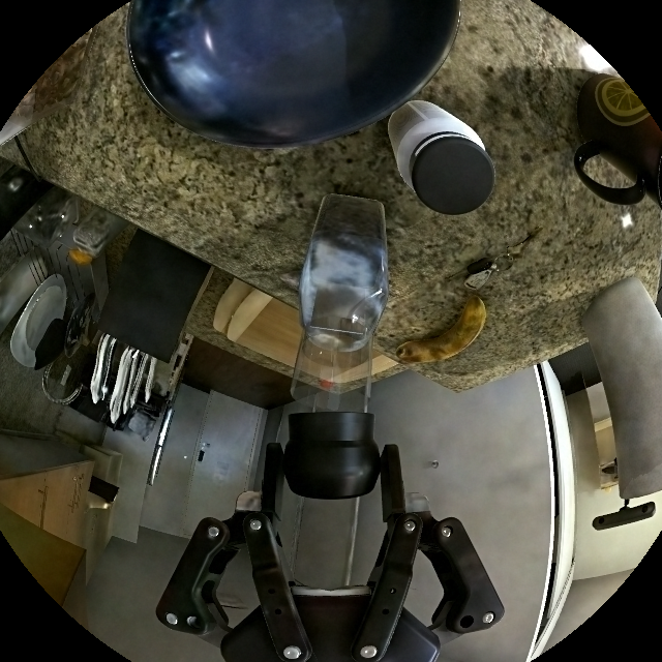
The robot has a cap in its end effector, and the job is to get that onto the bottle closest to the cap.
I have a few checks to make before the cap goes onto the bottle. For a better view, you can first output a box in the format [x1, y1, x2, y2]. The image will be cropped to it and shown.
[250, 360, 440, 550]
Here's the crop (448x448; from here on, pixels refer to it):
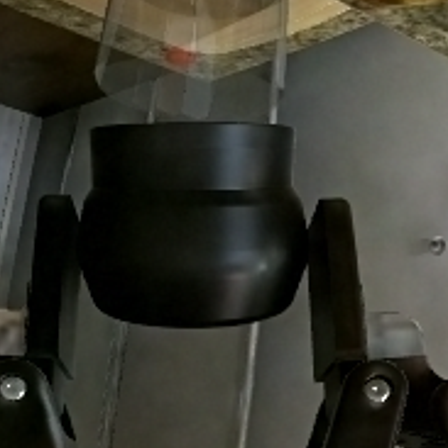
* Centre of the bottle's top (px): [187, 94]
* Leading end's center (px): [192, 131]
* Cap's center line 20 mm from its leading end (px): [192, 216]
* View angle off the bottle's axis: 71 degrees
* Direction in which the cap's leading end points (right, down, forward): [0.00, -0.92, 0.39]
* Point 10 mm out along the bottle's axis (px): [182, 135]
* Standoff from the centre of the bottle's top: 7.7 mm
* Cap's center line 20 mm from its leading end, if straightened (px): [182, 215]
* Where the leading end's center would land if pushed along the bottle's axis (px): [196, 100]
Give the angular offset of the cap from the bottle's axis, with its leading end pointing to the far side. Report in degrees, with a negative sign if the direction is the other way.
-11
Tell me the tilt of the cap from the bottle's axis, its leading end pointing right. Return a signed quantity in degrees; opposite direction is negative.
-7
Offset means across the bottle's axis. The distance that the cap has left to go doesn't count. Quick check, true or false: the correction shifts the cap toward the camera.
True
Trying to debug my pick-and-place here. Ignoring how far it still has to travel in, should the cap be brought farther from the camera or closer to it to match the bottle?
Closer
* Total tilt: 13 degrees
